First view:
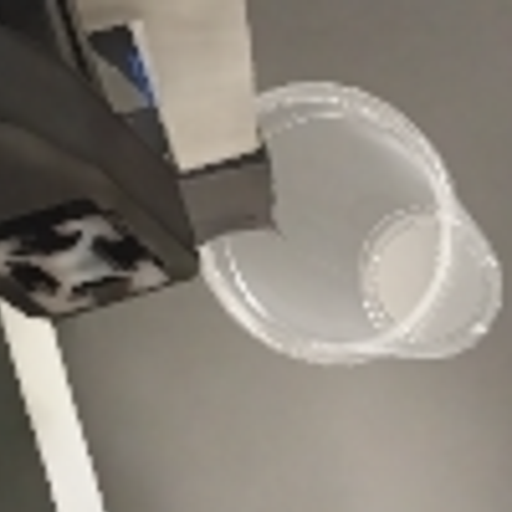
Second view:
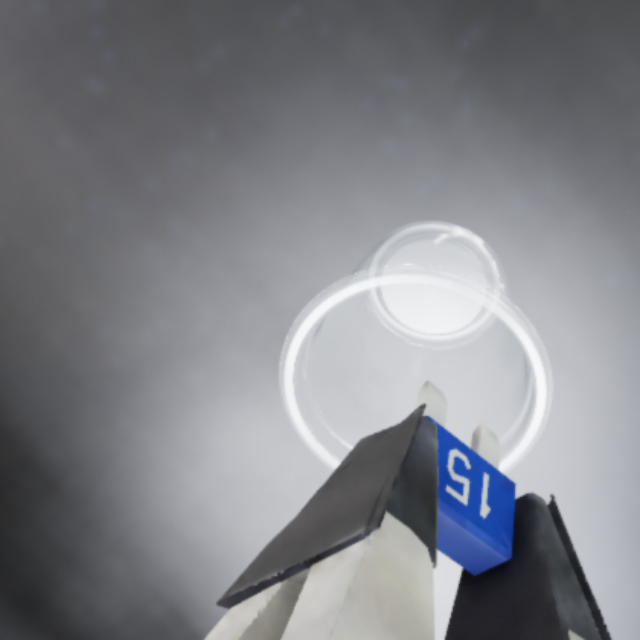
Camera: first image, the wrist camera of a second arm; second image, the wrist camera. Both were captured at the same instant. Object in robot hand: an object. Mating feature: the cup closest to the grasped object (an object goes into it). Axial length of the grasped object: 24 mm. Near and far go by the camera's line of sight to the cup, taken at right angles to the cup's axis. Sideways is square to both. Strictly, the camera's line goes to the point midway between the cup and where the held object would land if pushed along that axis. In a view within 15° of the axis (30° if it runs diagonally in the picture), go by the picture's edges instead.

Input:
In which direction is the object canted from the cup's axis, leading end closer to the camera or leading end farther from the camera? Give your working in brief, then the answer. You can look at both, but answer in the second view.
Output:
If it were straight, the object would be seen about 35° from end-on
It's seen about 48° from end-on
Its back end leans 48 - 35 = 13° farther from the camera, so its leading end points closer to the camera
So: Closer
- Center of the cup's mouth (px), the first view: [322, 223]
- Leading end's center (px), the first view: [265, 195]
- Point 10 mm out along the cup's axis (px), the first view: [284, 203]
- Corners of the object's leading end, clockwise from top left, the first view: [243, 150], [252, 147], [287, 240], [278, 243]
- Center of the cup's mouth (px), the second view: [414, 391]
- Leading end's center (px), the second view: [461, 407]
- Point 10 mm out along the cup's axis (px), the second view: [407, 428]
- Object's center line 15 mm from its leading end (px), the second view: [452, 485]
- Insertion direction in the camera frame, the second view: [0.05, -0.43, 0.90]
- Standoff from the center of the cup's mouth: 3.2 mm
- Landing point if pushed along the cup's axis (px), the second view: [462, 395]
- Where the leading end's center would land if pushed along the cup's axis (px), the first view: [278, 201]
